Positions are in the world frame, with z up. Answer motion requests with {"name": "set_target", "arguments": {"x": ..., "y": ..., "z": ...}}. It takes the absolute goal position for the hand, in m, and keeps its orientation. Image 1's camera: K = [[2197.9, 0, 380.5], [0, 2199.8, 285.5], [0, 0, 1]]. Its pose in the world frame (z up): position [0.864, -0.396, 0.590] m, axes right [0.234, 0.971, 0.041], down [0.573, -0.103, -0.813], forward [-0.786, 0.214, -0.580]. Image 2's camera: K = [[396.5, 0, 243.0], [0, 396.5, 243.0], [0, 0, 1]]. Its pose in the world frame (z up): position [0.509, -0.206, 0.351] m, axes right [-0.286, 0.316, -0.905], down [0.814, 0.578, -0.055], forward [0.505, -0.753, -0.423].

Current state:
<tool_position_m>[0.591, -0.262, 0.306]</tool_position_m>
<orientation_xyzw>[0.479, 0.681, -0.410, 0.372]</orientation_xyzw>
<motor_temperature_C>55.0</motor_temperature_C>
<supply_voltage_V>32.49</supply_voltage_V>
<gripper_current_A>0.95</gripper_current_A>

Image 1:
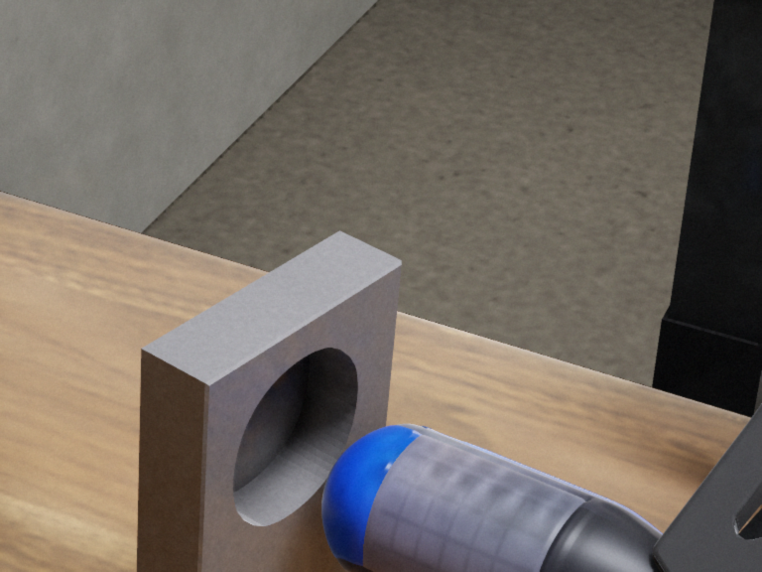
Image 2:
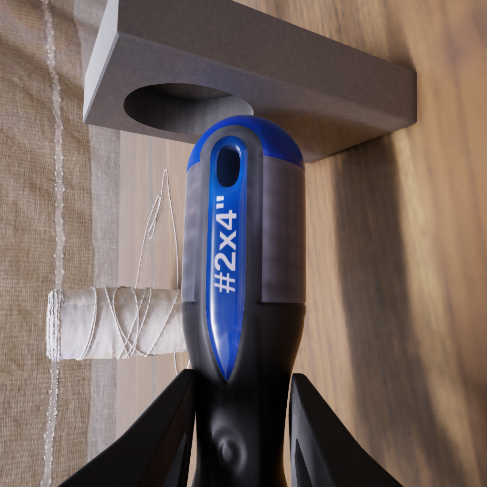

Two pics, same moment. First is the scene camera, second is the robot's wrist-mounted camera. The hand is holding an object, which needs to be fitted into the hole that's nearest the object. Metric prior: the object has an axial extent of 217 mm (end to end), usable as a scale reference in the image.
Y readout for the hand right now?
-0.262 m
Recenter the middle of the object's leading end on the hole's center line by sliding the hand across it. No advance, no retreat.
{"name": "set_target", "arguments": {"x": 0.597, "y": -0.269, "z": 0.321}}
